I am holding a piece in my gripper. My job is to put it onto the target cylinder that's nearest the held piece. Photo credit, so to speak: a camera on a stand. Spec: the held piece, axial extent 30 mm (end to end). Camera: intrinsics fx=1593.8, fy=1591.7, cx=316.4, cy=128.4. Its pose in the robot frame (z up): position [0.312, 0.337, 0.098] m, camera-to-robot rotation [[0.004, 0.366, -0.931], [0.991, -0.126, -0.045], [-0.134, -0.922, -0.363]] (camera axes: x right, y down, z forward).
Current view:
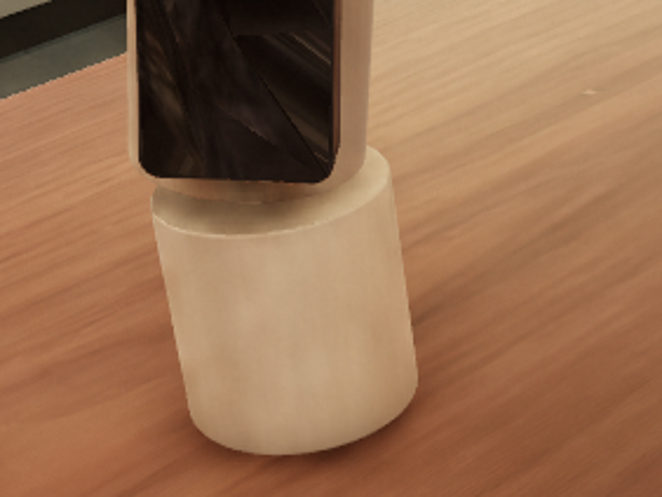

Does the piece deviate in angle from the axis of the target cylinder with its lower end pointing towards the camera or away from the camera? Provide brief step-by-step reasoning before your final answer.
Lower end at (247, 152)
10 mm back along its center line: (248, 74)
If it were straight, that would be at (234, 74)
The difference has a component of 1.2 px towards the camera
At about 2.75 px/mm, that's 1.2 / 2.75 = 0.4 mm
Its top leans asin(0.4 / 10) = 2° that way, so its lower end points away from the camera
Answer: Away
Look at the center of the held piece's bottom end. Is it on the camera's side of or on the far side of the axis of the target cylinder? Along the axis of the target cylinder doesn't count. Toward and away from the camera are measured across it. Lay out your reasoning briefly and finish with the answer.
Lower end at (247, 152), target cylinder at (269, 181)
Gap along the axis ≈ 2.8 mm
Pushed straight on, it lands at (251, 173)
Its miss has a component of 10.4 px away from the camera
Scale that way ≈ 3.21 px/mm
Offset = 10.4 / 3.21 = 3.2 mm
Answer: Far side
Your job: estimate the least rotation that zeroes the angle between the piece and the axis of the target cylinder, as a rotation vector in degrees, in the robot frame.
[9, -2, 0]
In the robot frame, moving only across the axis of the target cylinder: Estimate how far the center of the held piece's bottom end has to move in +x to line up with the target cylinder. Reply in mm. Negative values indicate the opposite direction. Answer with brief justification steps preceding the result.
Move right ≈ 2.0 mm, along [-0.09, 1.00, 0.00]
Move away from the camera ≈ -3.3 mm, along [-1.00, -0.09, 0.00]
x: 2.0 × -0.09 + -3.3 × -1.0 = 3.1 mm
Answer: 3.1
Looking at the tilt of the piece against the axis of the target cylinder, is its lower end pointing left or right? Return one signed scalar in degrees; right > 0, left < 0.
-9
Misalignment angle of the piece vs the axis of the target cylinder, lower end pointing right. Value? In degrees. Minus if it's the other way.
-9
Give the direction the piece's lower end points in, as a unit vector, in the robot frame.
[-0.03, -0.16, -0.99]
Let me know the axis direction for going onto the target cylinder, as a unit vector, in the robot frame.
[0.00, 0.00, -1.00]
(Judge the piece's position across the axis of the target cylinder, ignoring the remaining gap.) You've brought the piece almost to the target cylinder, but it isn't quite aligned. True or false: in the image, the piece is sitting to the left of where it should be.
True
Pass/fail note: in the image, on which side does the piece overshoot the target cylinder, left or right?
Left
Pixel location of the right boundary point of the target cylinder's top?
(389, 161)
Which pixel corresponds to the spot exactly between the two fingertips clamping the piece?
(261, 115)
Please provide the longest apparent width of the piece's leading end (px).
236 px
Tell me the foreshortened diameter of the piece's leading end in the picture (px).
97 px
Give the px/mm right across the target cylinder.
8.4
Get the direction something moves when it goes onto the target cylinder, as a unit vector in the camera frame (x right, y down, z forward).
[0.13, 0.92, 0.36]
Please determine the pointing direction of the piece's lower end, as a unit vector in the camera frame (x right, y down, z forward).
[-0.03, 0.92, 0.39]
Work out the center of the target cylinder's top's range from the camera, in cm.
19.0 cm
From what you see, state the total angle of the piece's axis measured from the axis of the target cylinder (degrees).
10 degrees
